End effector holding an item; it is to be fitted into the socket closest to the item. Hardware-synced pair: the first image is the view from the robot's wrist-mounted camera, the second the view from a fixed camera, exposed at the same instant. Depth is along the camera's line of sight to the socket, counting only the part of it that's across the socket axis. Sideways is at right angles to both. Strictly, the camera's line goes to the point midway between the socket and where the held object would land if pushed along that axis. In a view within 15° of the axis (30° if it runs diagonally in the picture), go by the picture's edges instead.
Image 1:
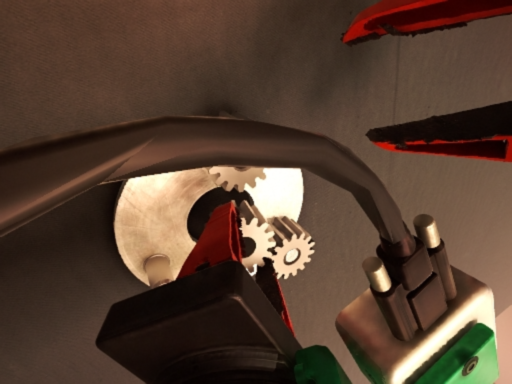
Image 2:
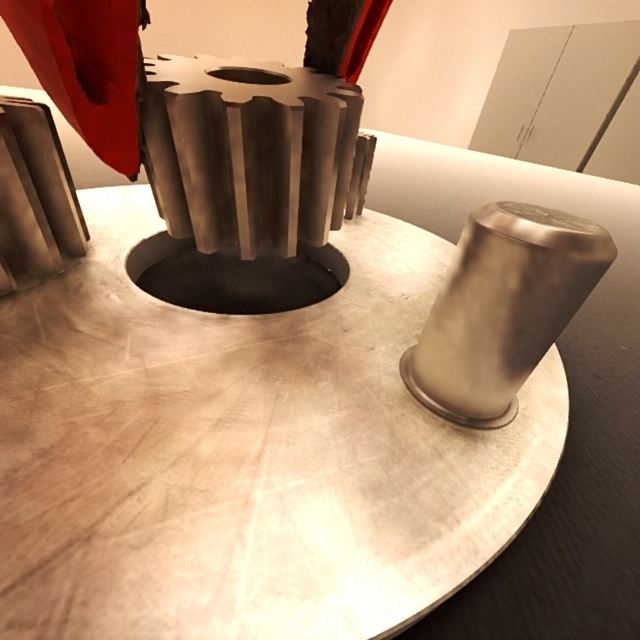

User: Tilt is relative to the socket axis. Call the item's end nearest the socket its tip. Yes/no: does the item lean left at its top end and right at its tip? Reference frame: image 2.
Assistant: yes
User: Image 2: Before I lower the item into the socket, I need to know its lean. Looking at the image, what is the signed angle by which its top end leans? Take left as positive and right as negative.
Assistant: 3°
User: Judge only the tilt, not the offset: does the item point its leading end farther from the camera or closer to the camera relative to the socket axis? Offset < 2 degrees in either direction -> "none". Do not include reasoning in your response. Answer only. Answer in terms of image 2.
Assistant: Farther
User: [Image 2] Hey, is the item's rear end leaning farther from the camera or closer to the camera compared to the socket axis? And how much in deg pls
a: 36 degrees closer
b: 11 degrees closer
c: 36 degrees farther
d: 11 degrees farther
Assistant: b
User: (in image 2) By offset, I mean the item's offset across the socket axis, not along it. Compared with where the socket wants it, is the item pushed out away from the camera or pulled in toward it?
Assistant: Pushed out
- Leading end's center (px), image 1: (234, 227)
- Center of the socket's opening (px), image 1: (222, 218)
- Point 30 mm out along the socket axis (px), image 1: (240, 242)
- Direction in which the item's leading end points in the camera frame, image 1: [-0.29, -0.37, 0.88]
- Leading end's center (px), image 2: (256, 209)
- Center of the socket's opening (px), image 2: (246, 255)
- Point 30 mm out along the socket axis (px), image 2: (244, 105)
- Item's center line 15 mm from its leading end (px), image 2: (252, 140)
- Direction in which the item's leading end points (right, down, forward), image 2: [-0.10, 0.69, 0.72]
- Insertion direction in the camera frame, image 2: [-0.13, 0.81, 0.57]
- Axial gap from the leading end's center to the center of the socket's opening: 0.0095 m
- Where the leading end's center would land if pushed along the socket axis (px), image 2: (255, 246)
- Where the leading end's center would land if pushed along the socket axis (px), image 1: (229, 220)
